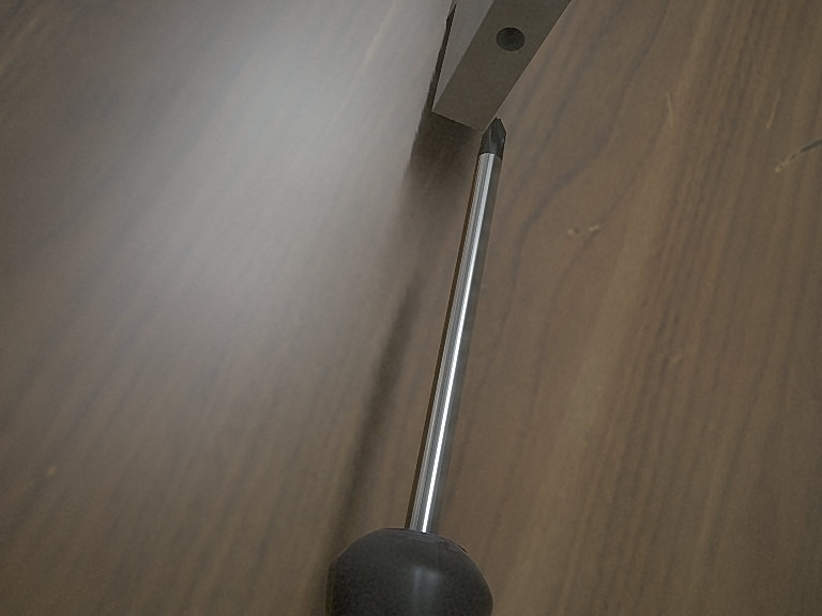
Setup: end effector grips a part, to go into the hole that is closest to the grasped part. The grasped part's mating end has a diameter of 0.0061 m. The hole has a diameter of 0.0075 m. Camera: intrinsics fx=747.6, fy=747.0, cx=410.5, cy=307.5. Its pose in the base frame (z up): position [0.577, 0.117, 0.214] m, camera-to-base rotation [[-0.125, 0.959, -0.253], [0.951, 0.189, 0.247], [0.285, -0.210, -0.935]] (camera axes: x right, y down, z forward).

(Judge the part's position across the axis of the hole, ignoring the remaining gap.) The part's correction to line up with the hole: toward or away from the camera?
Toward

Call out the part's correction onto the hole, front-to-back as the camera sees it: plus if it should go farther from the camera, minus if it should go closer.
-2.4 mm

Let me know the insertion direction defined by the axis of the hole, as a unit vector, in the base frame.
[-0.96, 0.14, -0.24]

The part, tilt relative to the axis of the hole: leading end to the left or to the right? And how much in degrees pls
1° right

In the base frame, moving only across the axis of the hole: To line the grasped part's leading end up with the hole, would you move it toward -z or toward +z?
+z

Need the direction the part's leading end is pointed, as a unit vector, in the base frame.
[-0.96, 0.15, -0.25]

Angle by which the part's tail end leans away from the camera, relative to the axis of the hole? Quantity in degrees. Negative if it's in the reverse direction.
0

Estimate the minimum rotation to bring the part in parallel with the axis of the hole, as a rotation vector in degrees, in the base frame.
[0, 0, 1]

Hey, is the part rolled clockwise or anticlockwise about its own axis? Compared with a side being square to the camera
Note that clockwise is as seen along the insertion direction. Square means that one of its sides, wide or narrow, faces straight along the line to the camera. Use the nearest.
clockwise
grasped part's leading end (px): (497, 119)
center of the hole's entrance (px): (510, 39)
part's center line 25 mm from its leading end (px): (482, 198)
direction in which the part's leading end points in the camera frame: [0.19, -0.84, 0.51]
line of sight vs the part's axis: 44°

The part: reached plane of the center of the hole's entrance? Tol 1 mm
no
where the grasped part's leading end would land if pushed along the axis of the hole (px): (509, 47)
